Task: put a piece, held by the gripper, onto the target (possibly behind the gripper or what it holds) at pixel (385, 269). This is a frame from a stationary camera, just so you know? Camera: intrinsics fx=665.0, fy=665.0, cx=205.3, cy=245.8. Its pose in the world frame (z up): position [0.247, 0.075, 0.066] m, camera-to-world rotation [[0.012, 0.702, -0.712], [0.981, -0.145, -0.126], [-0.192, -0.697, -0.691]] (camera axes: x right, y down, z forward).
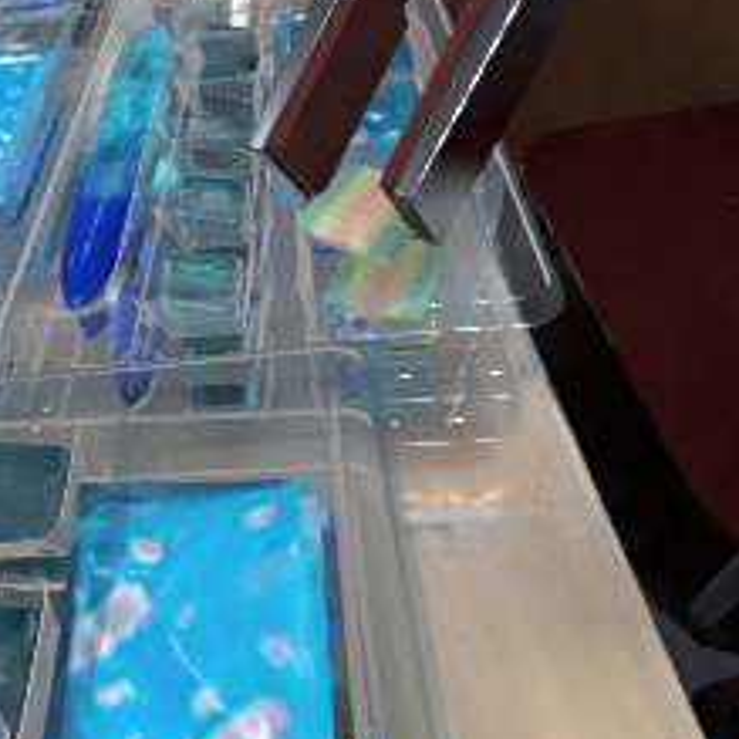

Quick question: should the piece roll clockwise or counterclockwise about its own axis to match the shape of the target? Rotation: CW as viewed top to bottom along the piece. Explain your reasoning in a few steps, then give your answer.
Across its bottom, its midline runs from (322, 200) to (415, 232)
Matched to the target, that would run from (317, 207) to (420, 224)
So it's rolled about 14° clockwise
Answer: counterclockwise
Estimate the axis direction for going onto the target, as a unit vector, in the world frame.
[0.00, 0.00, -1.00]
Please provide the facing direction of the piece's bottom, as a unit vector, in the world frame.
[0.00, 0.01, -1.00]
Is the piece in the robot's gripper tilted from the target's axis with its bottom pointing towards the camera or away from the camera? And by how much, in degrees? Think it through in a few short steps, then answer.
If it were straight, the piece would be seen about 47° from end-on
It's seen about 47° from end-on
Its top leans 47 - 47 = 0°
Answer: 0°
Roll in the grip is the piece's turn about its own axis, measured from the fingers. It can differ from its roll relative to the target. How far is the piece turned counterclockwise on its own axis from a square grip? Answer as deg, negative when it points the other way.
0
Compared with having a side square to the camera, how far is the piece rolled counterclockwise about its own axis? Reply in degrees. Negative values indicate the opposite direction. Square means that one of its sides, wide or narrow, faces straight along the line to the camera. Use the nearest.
-31
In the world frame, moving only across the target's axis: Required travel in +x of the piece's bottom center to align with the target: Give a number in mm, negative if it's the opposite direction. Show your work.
Move right ≈ 3.4 mm, along [0.17, 0.98, 0.00]
Move away from the camera ≈ 0.0 mm, along [-0.98, 0.17, 0.00]
x: 3.4 × 0.17 + 0.0 × -0.98 = 0.6 mm
Answer: 0.6
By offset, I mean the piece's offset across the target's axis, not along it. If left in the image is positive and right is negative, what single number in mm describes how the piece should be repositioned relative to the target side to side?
-3.4 mm
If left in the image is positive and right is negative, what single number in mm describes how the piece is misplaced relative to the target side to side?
+3.4 mm
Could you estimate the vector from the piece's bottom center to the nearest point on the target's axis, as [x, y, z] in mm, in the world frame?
[0.6, 3.3, 0.0]
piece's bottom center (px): (367, 215)
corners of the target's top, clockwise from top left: (352, 226), (446, 243), (423, 318), (322, 296)
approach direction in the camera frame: [0.19, 0.70, 0.69]
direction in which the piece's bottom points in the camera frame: [0.20, 0.70, 0.69]
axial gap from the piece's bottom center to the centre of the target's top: 16.0 mm
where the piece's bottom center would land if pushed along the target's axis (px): (368, 269)
